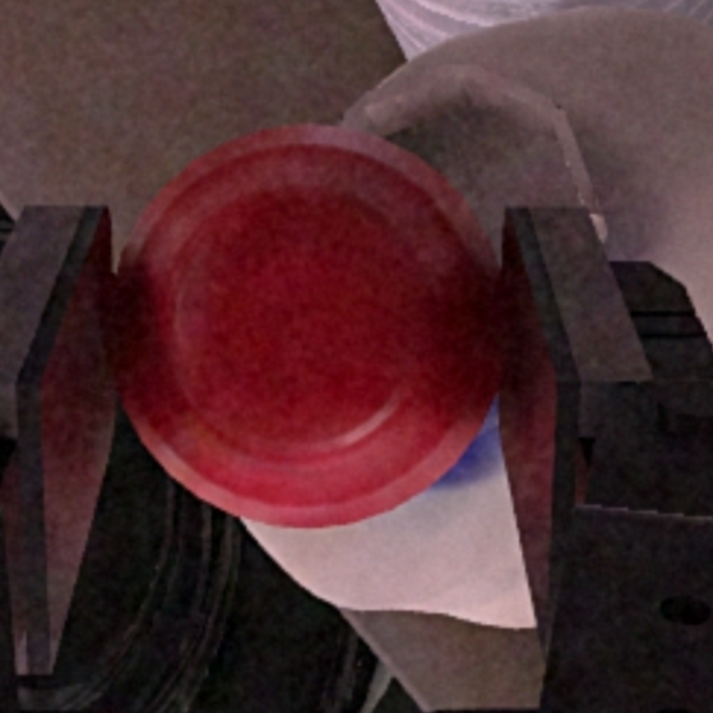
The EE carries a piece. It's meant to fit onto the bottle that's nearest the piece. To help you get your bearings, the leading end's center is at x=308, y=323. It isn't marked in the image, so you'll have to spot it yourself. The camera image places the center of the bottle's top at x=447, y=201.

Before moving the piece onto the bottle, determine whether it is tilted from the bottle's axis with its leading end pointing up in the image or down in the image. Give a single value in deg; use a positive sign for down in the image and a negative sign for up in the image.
-9

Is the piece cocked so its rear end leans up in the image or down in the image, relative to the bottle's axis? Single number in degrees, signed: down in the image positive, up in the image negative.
9

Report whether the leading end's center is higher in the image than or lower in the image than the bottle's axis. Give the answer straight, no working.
lower

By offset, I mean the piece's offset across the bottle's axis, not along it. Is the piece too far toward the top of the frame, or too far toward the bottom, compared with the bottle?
Too far toward the bottom

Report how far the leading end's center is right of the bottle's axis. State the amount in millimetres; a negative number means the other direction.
-10.7

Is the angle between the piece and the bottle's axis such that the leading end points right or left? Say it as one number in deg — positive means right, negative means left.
-10

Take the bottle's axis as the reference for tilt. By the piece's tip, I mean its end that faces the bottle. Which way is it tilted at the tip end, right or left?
left
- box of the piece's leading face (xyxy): [110, 125, 507, 527]
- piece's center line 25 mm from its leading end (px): x=298, y=322
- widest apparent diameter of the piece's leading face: 403 px
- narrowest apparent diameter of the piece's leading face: 394 px
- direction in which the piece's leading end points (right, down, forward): [-0.01, 0.14, 0.99]

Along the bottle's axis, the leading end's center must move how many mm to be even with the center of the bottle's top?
Unclear from nearly end-on: probably 8 to 27 mm. A look from the side would help.
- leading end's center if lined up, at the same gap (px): x=428, y=169
